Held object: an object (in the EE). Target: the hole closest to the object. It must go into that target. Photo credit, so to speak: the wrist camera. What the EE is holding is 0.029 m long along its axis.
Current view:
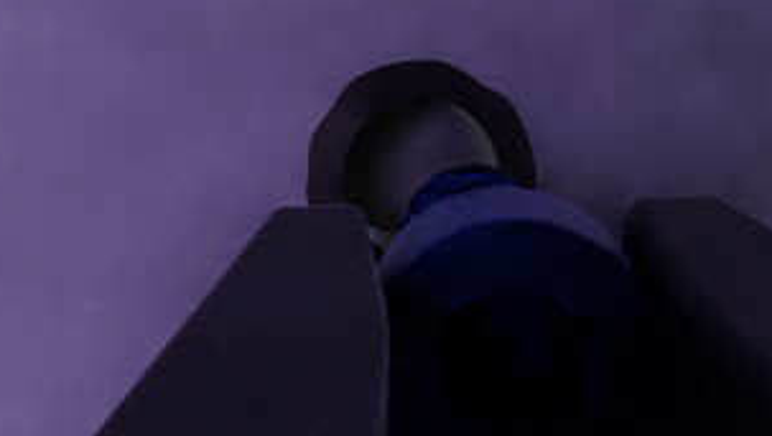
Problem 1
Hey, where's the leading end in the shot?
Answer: (473, 238)

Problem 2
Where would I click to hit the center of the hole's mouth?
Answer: (421, 178)

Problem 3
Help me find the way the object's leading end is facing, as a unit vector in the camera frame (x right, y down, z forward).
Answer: [0.05, 0.03, 1.00]

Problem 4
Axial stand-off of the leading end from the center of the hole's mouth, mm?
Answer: Hard to tell from nearly end-on: roughly 0 to 5 mm. A side view would help.

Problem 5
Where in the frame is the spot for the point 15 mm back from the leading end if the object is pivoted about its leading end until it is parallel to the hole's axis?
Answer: (522, 286)

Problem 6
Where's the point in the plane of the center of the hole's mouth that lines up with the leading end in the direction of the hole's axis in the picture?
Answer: (471, 236)

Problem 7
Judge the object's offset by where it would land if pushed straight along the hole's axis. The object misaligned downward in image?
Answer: Yes

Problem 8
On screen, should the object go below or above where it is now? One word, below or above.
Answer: above

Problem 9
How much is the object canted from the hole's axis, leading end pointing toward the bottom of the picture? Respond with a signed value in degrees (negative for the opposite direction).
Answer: -2

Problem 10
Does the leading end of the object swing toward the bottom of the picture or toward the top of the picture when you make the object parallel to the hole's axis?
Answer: down

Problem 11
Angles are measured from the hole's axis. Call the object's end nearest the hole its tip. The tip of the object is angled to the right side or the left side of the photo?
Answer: It is angled to the right side.

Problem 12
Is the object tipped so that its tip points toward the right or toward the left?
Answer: Its tip points toward the right.

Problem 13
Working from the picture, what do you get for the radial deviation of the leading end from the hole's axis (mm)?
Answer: 4.2
